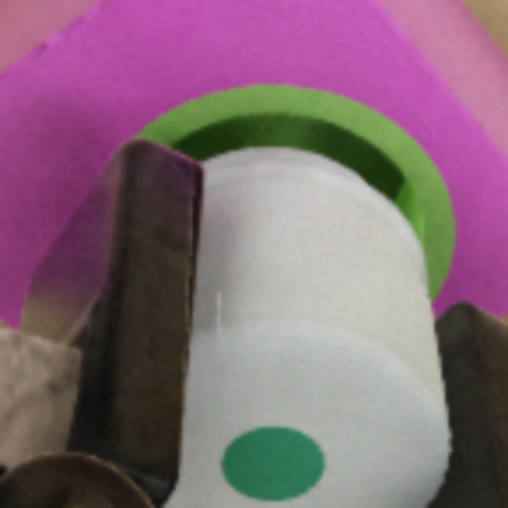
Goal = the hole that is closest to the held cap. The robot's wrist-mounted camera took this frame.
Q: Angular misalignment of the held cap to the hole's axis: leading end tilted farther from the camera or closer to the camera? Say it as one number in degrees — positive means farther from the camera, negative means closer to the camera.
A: 0
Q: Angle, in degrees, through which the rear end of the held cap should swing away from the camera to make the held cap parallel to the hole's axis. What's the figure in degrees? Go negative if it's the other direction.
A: 0
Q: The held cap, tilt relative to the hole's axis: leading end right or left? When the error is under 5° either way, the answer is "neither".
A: neither
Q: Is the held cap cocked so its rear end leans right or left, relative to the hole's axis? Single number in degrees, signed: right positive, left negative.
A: 1
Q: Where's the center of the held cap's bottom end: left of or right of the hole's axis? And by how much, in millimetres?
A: left, 0.4 mm
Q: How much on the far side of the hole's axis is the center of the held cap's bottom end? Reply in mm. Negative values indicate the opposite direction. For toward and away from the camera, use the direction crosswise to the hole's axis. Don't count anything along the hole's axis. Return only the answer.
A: -2.3
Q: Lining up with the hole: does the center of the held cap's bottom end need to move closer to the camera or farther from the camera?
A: farther
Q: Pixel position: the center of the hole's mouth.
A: [273, 241]
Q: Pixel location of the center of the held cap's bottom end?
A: [268, 251]
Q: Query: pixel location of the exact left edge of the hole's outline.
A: [122, 238]
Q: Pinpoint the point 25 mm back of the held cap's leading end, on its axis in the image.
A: [272, 432]
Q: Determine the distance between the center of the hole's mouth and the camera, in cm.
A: 14.4 cm
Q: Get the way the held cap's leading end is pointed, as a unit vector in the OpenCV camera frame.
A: [-0.02, -0.51, 0.86]
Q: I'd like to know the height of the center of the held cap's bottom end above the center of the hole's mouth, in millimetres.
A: 4.9 mm
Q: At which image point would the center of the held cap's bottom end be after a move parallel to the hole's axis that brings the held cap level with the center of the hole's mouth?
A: [269, 223]
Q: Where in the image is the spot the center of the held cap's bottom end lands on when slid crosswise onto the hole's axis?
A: [272, 269]
